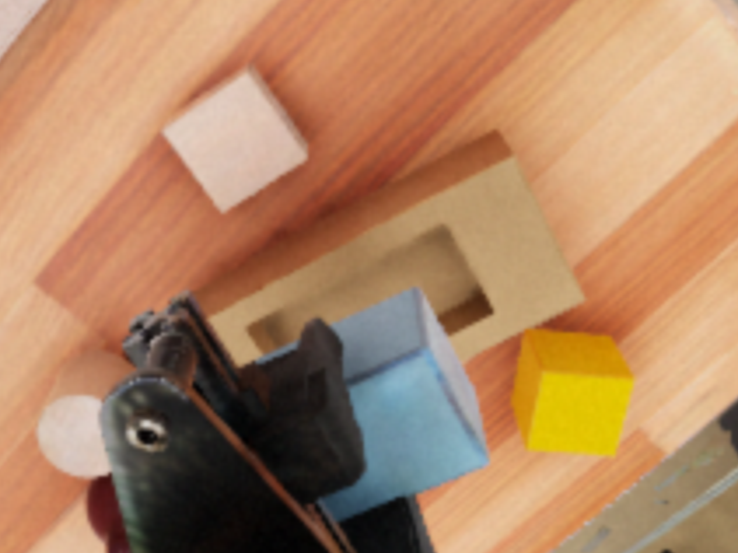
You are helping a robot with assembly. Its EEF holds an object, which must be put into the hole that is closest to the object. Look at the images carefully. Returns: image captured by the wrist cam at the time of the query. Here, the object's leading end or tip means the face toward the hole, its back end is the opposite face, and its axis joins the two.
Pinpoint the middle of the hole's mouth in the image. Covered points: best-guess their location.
x=370, y=319
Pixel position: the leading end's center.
x=317, y=396
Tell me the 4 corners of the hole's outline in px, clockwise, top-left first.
x=243, y=327, x=445, y=221, x=495, y=313, x=300, y=411
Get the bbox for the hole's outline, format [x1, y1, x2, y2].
[243, 221, 495, 411]
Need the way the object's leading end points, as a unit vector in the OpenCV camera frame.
[0.00, -0.55, 0.84]
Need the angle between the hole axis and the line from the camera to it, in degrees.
24.6°
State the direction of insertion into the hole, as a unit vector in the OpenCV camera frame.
[-0.03, -0.54, 0.84]
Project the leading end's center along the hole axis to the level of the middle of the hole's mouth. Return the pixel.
x=316, y=267
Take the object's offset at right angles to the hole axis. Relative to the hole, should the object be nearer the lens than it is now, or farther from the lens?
Farther
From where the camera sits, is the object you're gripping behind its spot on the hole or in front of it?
In front
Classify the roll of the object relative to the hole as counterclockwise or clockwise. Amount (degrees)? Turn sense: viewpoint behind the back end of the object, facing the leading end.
Clockwise, 2.4°
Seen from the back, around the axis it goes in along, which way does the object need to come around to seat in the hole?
Counterclockwise
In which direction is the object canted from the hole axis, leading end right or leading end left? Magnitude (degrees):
Right, 1.5°
